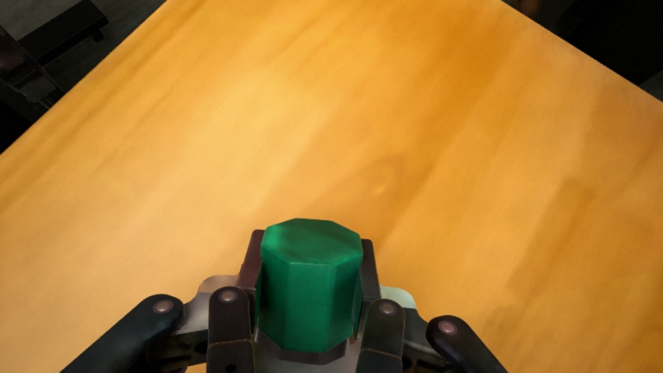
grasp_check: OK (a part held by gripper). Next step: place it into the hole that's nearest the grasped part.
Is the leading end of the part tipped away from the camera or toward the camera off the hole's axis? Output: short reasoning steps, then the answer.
Leading end at [305, 320]
30 mm back along its center line: [311, 256]
If it were straight, that would be at [316, 250]
The difference has a component of 4.6 px toward the camera
At about 0.76 px/mm, that's 4.6 / 0.76 = 6.1 mm
Its rear end leans asin(6.1 / 30) = 12° that way, so its leading end points away from the camera
So: Away
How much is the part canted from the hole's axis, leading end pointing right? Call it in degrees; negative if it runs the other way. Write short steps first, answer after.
Leading end at [305, 320]
30 mm back along its center line: [311, 256]
If it were straight, that would be at [316, 250]
The difference has a component of 4.1 px left
At about 2.54 px/mm, that's 4.1 / 2.54 = 1.6 mm
Its rear end leans asin(1.6 / 30) = 3° that way, so its leading end points right
So: 3
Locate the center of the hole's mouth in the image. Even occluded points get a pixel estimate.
[303, 337]
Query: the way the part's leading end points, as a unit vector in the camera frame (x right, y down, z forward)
[-0.09, 0.94, 0.34]
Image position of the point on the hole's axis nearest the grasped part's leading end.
[305, 320]
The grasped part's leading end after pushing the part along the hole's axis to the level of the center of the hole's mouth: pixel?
[303, 336]
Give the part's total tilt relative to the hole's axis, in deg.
12°
